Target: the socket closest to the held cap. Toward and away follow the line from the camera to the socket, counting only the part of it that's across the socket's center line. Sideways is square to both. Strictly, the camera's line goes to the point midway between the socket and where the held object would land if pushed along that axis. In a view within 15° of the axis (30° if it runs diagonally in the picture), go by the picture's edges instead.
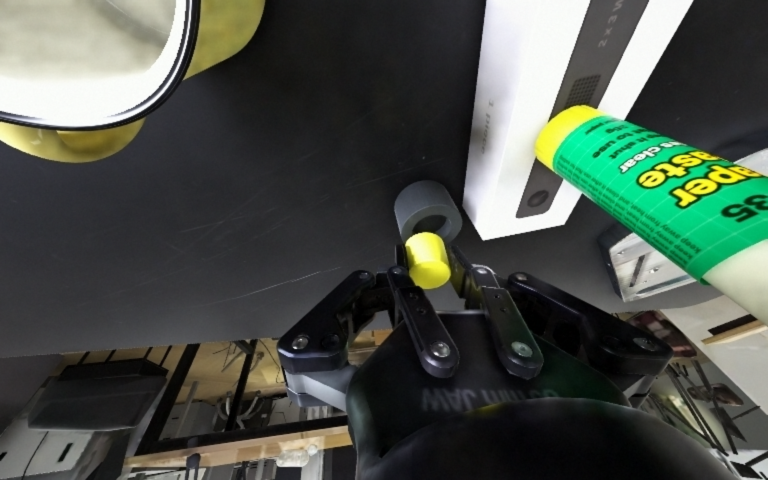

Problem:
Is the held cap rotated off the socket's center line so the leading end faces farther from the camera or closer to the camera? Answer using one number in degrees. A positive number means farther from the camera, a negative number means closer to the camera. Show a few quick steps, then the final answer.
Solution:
If it were straight, the held cap would be seen about 50° from end-on
It's seen about 43° from end-on
Its back end leans 50 - 43 = 7° closer to the camera, so its leading end points farther from the camera
Answer: 7
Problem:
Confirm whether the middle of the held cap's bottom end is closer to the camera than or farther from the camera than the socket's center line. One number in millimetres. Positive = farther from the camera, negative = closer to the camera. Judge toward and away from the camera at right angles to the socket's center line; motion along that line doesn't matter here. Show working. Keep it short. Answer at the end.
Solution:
Leading end at [424, 247], socket at [431, 230]
Gap along the axis ≈ 10.6 mm
Pushed straight in, it lands at [420, 238]
Its miss has a component of 3.7 px farther from the camera
Scale that way ≈ 0.85 px/mm
Offset = 3.7 / 0.85 = 4.4 mm
Answer: 4.4
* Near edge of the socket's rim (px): [427, 216]
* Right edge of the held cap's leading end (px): [443, 242]
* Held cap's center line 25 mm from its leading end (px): [428, 271]
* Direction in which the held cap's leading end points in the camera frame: [0.02, -0.64, 0.77]
